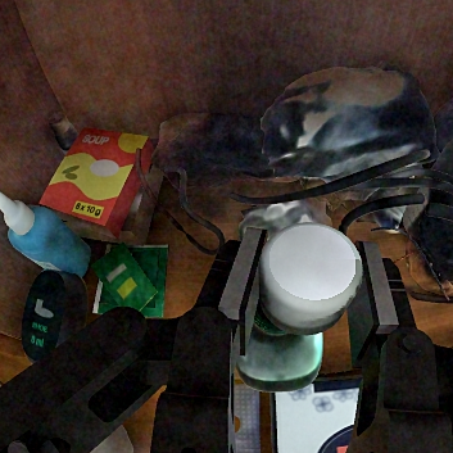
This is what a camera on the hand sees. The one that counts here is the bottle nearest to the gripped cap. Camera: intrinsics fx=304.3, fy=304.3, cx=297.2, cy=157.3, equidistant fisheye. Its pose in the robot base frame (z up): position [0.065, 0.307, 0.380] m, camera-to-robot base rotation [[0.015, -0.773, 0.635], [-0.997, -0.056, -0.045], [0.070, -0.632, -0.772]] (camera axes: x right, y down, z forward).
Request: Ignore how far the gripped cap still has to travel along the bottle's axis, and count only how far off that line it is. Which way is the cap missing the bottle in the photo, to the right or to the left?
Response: It's missing it to the right.

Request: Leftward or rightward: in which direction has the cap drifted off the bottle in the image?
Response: Rightward

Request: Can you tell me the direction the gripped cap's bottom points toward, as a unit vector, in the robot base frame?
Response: [-0.18, 0.03, -0.98]

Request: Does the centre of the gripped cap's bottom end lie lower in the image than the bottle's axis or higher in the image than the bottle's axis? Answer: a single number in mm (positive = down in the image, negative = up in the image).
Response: -0.3

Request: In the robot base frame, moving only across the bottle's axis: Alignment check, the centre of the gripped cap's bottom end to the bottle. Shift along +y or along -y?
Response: +y

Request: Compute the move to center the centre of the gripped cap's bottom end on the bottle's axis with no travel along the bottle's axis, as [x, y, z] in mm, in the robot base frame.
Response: [-0.5, 9.0, 0.0]

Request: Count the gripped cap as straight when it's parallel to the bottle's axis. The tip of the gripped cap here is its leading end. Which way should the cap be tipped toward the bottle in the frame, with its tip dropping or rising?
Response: rising

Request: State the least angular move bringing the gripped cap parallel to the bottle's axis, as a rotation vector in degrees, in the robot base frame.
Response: [-2, -10, 0]

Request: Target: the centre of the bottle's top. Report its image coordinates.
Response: (277, 299)

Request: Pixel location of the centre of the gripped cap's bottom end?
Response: (303, 293)

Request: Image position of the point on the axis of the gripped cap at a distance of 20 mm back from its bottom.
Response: (311, 266)

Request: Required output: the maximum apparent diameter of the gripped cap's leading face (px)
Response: 89 px

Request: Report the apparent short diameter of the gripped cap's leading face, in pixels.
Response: 78 px

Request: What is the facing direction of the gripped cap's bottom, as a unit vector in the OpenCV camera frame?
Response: [-0.10, 0.76, 0.64]

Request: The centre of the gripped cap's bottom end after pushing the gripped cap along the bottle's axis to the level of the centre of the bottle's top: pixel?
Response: (301, 299)

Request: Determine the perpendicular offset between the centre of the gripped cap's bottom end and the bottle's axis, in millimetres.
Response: 9.0 mm
